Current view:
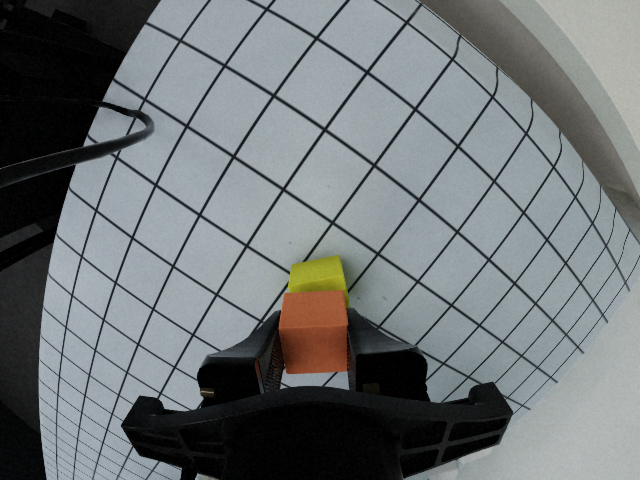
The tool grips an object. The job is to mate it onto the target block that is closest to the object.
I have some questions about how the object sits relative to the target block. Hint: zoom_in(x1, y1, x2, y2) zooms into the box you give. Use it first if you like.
zoom_in(240, 220, 370, 350)
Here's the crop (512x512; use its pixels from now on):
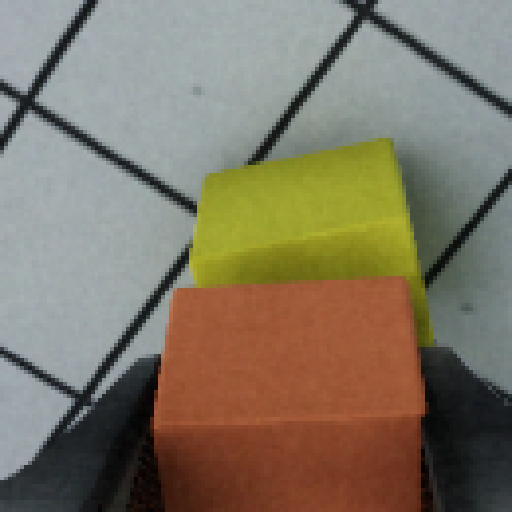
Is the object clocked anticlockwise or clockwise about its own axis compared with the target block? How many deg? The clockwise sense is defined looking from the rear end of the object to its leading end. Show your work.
Across its leading end, its midline runs from (184, 376) to (410, 364)
Matched to the target block, that would run from (187, 390) to (408, 350)
So it's rolled about 9° clockwise
Answer: Clockwise, 9°
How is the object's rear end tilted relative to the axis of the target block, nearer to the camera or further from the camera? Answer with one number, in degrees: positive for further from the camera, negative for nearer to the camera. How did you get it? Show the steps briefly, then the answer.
If it were straight, the object would be seen about 32° from end-on
It's seen about 36° from end-on
Its rear end leans 36 - 32 = 4° further from the camera, so its leading end points nearer to the camera
Answer: 4
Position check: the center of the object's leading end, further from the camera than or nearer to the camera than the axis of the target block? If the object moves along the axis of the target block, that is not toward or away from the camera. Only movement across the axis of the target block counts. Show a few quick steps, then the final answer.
Leading end at (297, 371), target block at (321, 336)
Gap along the axis ≈ 4.5 mm
Pushed straight on, it lands at (296, 356)
Its miss has a component of 19.3 px further from the camera
Scale that way ≈ 5.54 px/mm
Offset = 19.3 / 5.54 = 3.5 mm
Answer: Further
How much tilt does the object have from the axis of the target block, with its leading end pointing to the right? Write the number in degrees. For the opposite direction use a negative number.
0
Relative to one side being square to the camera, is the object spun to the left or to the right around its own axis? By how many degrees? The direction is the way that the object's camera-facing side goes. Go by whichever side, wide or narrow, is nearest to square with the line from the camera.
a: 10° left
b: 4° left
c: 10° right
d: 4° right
b
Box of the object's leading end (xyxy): [171, 271, 411, 459]
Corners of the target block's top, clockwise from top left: (185, 260), (410, 214), (448, 405), (240, 445)
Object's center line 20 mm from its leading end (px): (297, 455)
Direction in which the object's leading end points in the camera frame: [-0.01, -0.39, 0.92]
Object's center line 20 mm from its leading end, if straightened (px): (298, 446)
